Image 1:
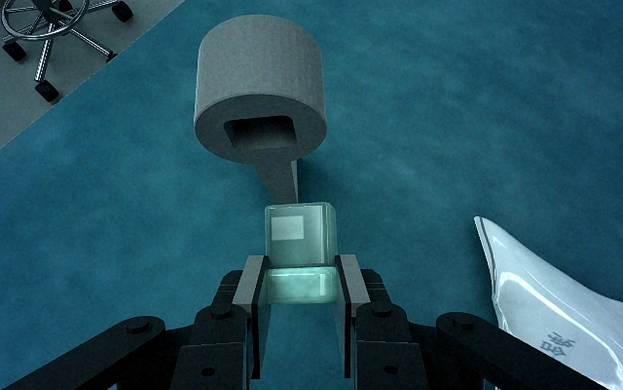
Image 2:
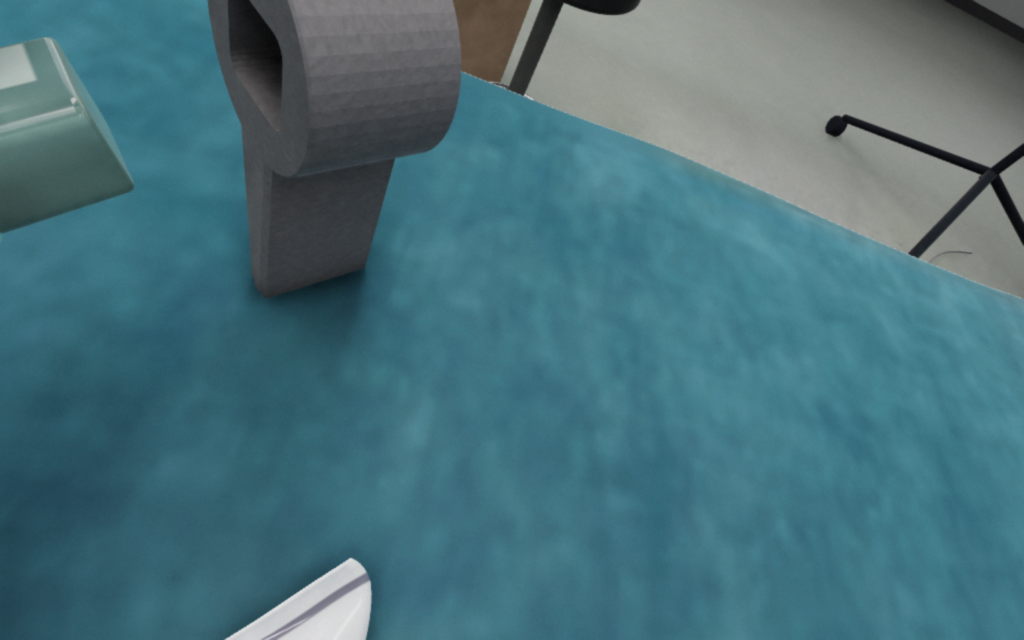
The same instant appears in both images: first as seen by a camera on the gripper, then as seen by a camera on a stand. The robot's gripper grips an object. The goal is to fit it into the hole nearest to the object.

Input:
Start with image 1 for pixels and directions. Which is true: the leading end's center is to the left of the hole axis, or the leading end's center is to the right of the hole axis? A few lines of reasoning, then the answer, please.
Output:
Leading end at (301, 207), hole at (261, 134)
Gap along the axis ≈ 32.0 mm
Pushed straight in, it lands at (297, 129)
Its miss has a component of 36.4 px right
Scale that way ≈ 2.66 px/mm
Offset = 36.4 / 2.66 = 13.7 mm
Final answer: Right
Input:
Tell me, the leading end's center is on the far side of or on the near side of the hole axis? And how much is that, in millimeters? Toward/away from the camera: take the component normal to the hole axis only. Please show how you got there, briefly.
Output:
Image 1: leading end at (301, 207), hole at (261, 134)
Image 2: leading end at (96, 115), hole at (254, 57)
Let g be the gap along the axis, d the offset away from image 1's camera, and s the offset to the right in image 1
s ≈ 13.7 mm
In image 1 it looks 25.0 mm out along the axis: 0.84 g + 0.54 d - 0.02 s = 25.0
In image 2 it looks 7.1 mm across the axis (down is positive): 0.73 d + 0.68 s = 7.1
Solving: g = 32.0 mm, d = -3.0 mm
Final answer: Near side, 3.0 mm
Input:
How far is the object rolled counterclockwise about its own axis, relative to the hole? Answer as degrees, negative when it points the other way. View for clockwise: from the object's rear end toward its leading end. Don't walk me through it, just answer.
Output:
+5
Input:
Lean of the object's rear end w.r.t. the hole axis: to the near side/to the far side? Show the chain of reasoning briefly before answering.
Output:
If it were straight, the object would be seen about 66° from end-on
It's seen about 81° from end-on
Its rear end leans 81 - 66 = 15° to the far side, so its leading end points to the near side
Final answer: Far side
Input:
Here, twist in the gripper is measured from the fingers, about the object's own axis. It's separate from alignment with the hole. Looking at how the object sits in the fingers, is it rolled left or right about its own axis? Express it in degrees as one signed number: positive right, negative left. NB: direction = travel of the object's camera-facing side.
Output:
-11
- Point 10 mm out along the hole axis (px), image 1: (261, 157)
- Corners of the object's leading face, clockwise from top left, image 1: (262, 205), (329, 200), (336, 209), (276, 213)
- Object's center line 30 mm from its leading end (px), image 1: (304, 296)
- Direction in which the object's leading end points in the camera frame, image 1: [-0.04, -0.98, 0.19]
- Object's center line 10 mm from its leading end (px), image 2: (28, 134)
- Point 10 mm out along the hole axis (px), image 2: (203, 60)
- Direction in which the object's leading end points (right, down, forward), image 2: [0.83, -0.43, 0.36]
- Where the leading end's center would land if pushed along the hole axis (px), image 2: (284, 95)
